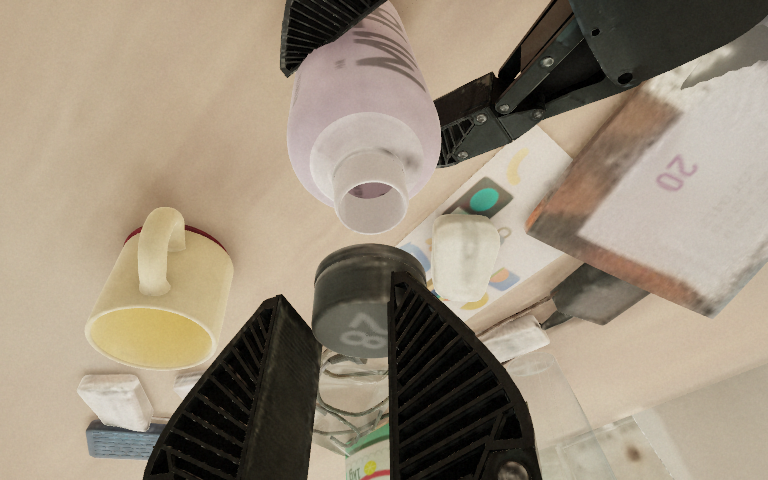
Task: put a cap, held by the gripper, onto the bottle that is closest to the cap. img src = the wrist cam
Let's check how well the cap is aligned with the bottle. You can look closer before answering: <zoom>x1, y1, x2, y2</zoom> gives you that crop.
<zoom>240, 180, 460, 400</zoom>
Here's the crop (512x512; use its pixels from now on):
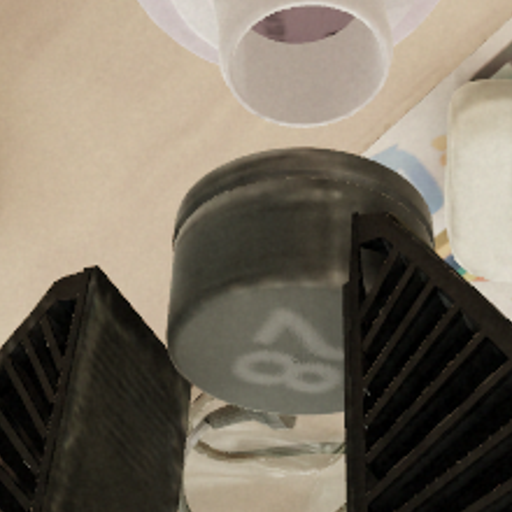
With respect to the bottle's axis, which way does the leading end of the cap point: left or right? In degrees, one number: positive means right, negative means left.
5
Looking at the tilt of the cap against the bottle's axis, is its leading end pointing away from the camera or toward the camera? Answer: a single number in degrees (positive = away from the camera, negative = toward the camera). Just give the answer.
-4
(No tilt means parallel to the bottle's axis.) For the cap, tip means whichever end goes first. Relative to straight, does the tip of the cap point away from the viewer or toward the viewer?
toward
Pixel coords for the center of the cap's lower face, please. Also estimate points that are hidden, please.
(304,229)
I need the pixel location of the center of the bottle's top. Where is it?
(307,66)
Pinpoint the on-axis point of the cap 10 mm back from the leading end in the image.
(303,301)
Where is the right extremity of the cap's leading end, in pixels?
(432,225)
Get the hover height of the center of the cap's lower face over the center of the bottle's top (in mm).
31
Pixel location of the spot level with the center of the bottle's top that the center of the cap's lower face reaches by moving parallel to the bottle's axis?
(289,66)
